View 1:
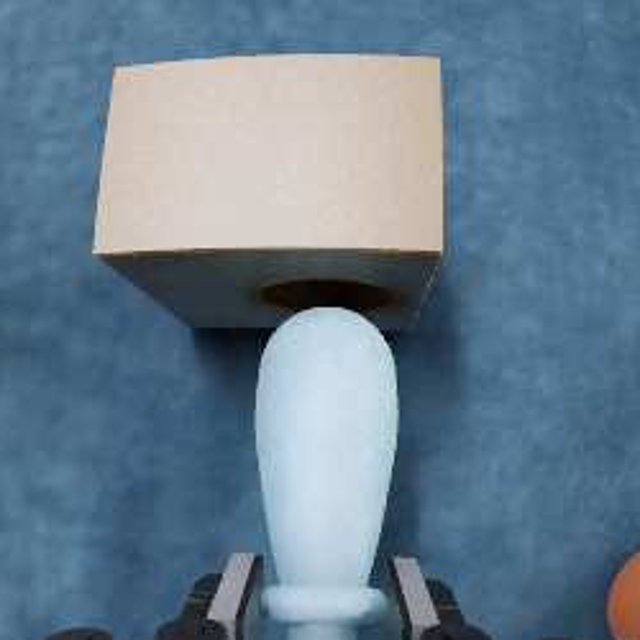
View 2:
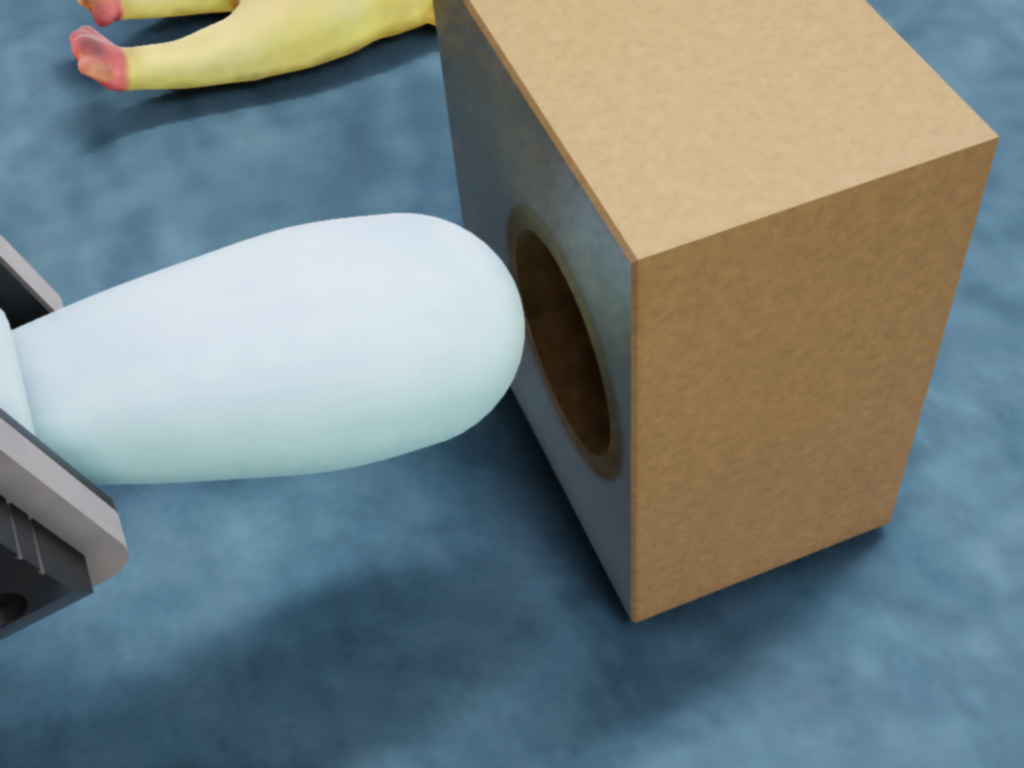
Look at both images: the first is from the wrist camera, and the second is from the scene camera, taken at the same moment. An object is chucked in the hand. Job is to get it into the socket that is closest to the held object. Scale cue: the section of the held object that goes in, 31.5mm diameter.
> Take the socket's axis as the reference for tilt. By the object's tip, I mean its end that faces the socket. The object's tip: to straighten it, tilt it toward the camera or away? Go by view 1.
Toward, by 11.8°.
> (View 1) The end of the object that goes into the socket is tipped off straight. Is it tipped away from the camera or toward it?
away
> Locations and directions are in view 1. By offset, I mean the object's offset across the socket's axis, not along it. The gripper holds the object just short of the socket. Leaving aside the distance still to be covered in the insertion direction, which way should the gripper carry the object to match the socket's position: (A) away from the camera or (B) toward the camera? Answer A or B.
A
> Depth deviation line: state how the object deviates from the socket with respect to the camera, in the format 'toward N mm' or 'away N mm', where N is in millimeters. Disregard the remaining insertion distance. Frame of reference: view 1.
toward 11.8 mm
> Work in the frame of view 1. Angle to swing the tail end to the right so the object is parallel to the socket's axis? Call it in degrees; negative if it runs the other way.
-0.7
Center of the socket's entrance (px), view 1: x=327, y=297
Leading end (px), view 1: x=328, y=313
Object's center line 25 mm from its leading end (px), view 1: x=326, y=415
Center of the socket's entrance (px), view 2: x=560, y=343
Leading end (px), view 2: x=514, y=308
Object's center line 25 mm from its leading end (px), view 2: x=335, y=345
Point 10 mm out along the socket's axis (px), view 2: x=495, y=366
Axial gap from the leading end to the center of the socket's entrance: 6.7 mm
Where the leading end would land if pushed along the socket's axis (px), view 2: x=560, y=292
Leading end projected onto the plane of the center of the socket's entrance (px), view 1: x=329, y=285
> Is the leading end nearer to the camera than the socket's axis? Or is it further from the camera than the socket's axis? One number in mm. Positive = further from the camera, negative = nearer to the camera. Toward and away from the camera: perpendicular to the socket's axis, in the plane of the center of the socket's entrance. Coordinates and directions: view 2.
-9.7
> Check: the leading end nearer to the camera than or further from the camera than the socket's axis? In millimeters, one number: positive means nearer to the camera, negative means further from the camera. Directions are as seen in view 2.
9.7
